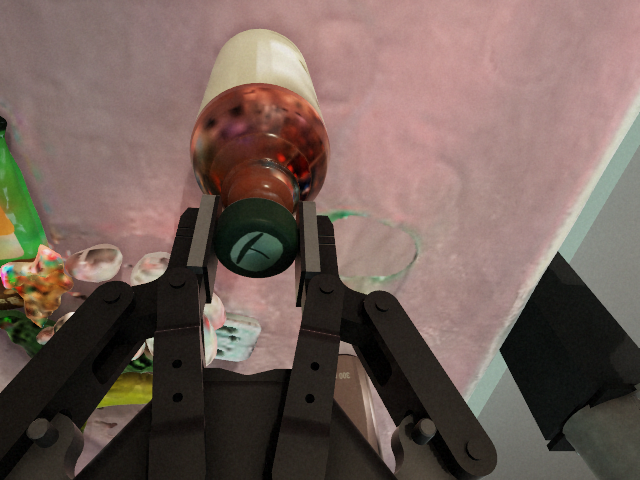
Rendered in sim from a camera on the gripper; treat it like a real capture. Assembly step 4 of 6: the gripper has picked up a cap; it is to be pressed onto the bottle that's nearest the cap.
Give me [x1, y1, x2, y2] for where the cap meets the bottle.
[190, 160, 300, 270]
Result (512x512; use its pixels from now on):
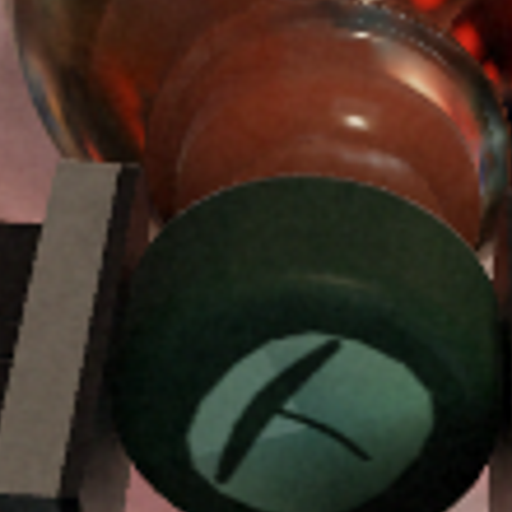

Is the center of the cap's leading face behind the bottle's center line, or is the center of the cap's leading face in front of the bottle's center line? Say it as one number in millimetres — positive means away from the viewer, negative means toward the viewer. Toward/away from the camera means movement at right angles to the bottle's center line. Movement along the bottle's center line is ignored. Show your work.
Leading end at (319, 311), bottle at (327, 249)
Gap along the axis ≈ 1.8 mm
Pushed straight on, it lands at (319, 298)
Its miss has a component of 49.6 px away from the viewer
Scale that way ≈ 9.77 px/mm
Offset = 49.6 / 9.77 = 5.1 mm
Answer: +5.1
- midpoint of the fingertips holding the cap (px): (320, 303)
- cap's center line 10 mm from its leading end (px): (314, 386)
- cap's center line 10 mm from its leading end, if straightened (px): (316, 382)
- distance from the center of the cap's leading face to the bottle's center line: 5.1 mm
